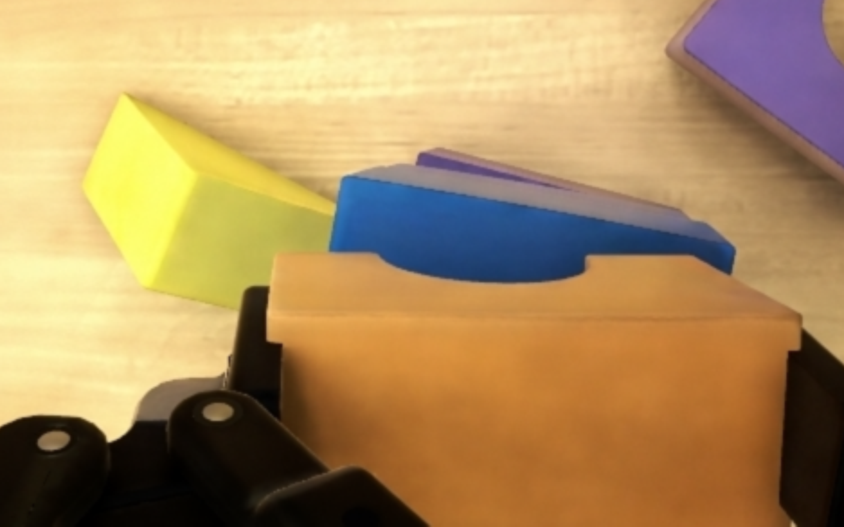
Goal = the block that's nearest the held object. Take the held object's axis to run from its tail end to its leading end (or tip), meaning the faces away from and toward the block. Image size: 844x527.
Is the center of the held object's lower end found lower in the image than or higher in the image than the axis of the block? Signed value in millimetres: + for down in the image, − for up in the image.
-11.6
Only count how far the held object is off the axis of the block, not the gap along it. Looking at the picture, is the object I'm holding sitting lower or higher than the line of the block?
higher
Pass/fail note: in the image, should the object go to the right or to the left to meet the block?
To the right
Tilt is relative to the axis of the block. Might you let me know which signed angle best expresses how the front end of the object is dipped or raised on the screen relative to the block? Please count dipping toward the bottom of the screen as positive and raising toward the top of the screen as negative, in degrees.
-5°
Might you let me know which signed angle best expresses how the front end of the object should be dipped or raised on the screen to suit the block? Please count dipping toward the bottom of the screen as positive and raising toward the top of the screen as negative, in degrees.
+5°
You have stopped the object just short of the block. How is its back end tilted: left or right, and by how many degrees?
Right, 15°
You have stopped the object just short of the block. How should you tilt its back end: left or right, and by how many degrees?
Left, 15°
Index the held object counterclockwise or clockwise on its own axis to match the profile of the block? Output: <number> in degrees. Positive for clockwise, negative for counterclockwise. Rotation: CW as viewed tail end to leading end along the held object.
+8
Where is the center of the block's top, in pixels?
[494, 390]
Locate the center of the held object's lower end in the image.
[480, 352]
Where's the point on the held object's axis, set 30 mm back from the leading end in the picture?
[517, 418]
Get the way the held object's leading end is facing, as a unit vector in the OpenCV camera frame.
[0.01, -0.14, 0.99]
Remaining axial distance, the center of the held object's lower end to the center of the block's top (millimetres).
16.6 mm
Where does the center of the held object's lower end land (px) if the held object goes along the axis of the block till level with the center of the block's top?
[487, 332]
